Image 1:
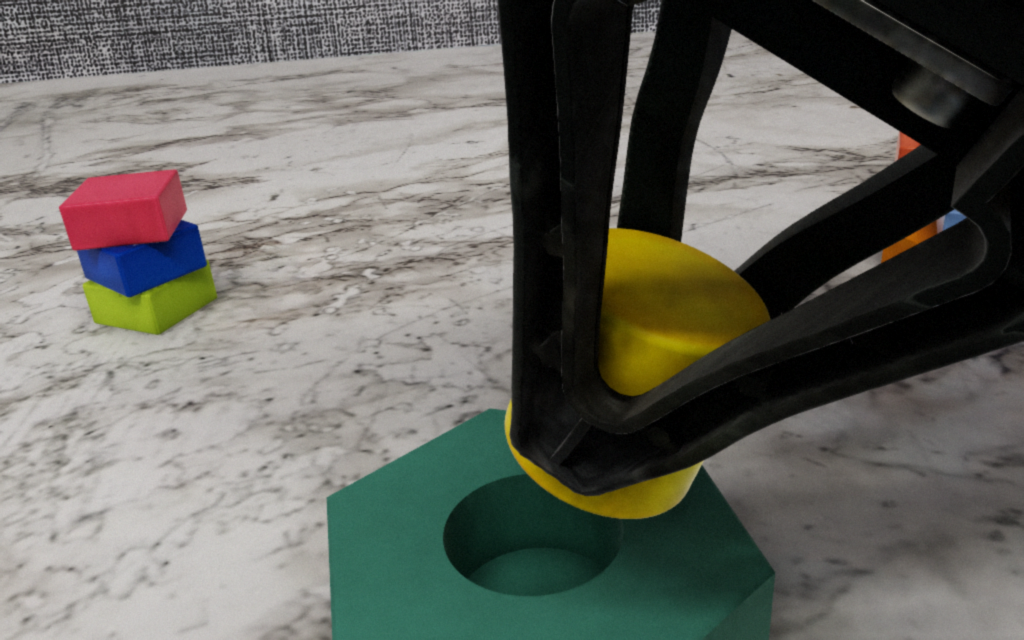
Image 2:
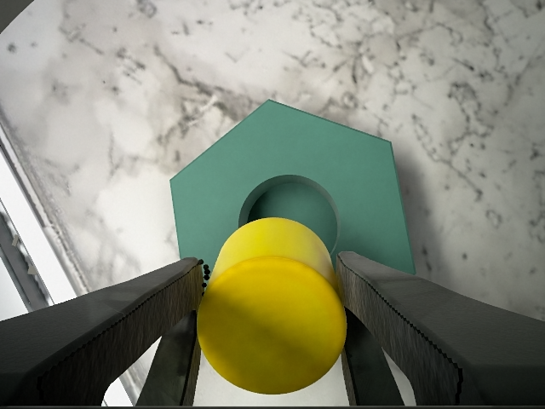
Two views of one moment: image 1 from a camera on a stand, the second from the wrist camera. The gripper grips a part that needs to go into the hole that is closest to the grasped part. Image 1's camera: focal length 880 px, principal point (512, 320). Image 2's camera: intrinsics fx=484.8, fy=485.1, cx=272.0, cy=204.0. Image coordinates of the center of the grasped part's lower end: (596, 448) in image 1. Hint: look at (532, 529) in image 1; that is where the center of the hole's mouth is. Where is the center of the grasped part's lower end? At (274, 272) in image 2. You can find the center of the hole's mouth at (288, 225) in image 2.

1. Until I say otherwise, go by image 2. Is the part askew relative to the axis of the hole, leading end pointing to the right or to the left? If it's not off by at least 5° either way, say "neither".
neither

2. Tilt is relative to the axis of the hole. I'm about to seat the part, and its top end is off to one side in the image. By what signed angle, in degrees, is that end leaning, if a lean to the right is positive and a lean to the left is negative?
3°

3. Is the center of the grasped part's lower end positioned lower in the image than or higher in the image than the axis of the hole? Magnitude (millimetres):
14 mm lower

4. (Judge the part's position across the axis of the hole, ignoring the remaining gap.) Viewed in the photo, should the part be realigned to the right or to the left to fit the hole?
Right

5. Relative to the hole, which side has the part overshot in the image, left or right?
Left

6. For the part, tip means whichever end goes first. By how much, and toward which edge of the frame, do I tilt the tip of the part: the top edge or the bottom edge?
20° toward the bottom edge

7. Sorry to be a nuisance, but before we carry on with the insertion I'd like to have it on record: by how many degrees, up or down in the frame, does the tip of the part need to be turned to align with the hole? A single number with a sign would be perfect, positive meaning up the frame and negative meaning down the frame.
-20°

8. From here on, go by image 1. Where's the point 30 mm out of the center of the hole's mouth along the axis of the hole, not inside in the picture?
(522, 383)

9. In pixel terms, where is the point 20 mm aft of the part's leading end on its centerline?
(641, 345)

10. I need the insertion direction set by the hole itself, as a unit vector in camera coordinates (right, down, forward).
[0.06, 0.88, 0.46]

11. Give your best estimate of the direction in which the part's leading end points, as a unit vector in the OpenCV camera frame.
[-0.26, 0.80, 0.53]

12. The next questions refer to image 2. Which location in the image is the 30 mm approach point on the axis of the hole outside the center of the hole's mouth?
(282, 217)

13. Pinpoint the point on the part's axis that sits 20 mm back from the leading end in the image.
(272, 306)

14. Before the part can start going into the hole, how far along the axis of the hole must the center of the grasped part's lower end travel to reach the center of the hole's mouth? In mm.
23 mm

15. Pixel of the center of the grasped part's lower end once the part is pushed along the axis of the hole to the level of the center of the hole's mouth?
(280, 269)

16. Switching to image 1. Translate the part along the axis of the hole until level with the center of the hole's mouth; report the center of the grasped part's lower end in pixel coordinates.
(599, 560)

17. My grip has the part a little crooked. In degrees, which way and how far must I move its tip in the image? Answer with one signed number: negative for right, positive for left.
-19°

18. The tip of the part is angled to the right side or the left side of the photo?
It is angled to the left side.
